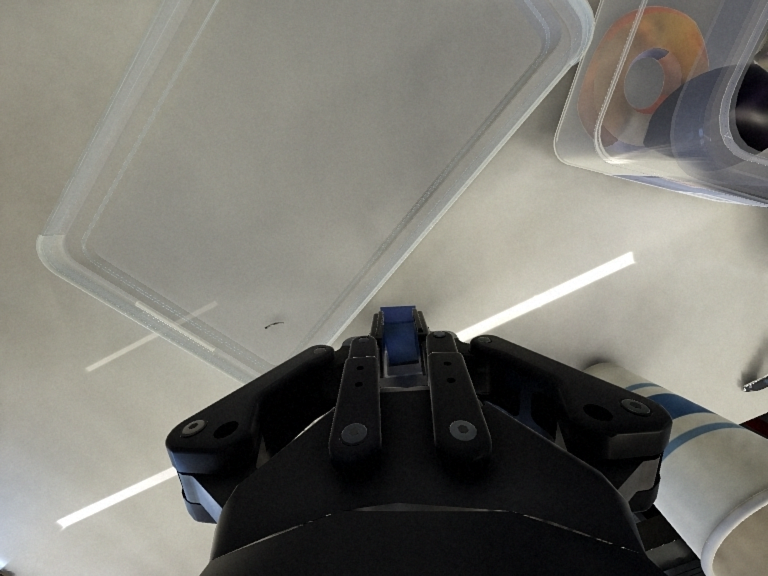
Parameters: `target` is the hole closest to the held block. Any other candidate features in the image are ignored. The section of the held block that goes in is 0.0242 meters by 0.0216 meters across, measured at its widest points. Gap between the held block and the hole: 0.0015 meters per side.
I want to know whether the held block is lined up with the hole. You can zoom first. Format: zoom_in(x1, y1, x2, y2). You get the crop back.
zoom_in(360, 270, 470, 380)
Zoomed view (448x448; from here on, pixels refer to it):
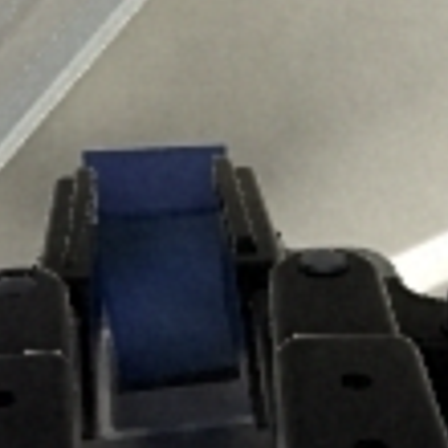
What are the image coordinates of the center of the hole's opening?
(185, 369)
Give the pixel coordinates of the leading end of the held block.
(178, 337)
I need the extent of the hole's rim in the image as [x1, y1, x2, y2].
[107, 318, 263, 428]
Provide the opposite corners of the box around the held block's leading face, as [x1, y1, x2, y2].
[112, 292, 252, 388]
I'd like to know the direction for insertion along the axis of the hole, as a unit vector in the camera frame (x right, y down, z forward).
[0.12, 0.95, 0.29]
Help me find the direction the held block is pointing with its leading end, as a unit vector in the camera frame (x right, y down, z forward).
[0.13, 0.95, 0.28]
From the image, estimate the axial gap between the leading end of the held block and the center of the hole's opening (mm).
2.9
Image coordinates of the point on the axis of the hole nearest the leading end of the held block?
(184, 354)
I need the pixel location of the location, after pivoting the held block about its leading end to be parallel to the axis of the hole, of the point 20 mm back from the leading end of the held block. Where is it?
(166, 225)
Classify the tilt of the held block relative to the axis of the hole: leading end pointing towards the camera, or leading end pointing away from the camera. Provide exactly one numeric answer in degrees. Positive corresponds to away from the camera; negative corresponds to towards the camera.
0
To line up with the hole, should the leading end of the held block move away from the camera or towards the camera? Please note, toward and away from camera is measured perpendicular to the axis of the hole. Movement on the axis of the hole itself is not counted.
towards
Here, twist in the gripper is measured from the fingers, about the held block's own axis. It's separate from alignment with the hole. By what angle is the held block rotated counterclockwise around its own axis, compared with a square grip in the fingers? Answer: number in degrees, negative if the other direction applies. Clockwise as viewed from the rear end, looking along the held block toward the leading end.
4
